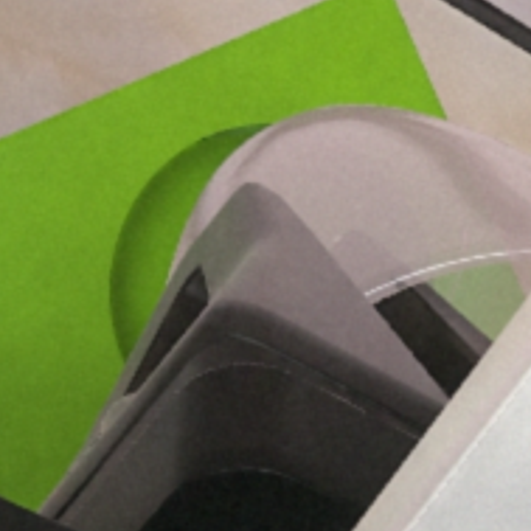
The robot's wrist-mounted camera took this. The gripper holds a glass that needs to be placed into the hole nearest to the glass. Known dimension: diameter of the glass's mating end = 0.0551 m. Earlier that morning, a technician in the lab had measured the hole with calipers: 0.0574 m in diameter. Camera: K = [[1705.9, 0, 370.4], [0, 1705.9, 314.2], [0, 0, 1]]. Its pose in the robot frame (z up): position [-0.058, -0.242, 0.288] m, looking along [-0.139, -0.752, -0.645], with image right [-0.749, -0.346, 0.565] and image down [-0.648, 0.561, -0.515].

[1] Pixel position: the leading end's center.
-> (339, 252)
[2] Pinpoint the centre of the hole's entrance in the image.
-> (277, 293)
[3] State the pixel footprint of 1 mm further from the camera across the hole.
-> 5.6
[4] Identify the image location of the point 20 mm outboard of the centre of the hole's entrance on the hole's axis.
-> (317, 287)
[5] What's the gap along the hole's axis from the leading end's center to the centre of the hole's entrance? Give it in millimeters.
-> 31.0 mm
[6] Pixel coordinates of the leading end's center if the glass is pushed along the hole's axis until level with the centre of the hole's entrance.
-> (276, 265)
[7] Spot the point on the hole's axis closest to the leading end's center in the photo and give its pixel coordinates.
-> (341, 283)
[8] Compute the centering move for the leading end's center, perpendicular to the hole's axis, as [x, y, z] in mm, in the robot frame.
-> [-3.2, 2.6, -2.2]
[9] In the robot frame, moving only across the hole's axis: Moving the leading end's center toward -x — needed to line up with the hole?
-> Yes
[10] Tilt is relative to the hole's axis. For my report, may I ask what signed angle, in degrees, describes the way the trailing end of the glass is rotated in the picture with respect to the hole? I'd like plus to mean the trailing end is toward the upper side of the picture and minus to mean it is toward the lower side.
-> -26°
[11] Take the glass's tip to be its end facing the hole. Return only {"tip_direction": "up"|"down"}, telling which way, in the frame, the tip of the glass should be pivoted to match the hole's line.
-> {"tip_direction": "down"}
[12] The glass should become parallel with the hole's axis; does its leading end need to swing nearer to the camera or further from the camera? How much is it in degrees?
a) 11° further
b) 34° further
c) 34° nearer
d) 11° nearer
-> d
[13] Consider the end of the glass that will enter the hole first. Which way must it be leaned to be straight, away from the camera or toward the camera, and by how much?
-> Toward the camera, 11°
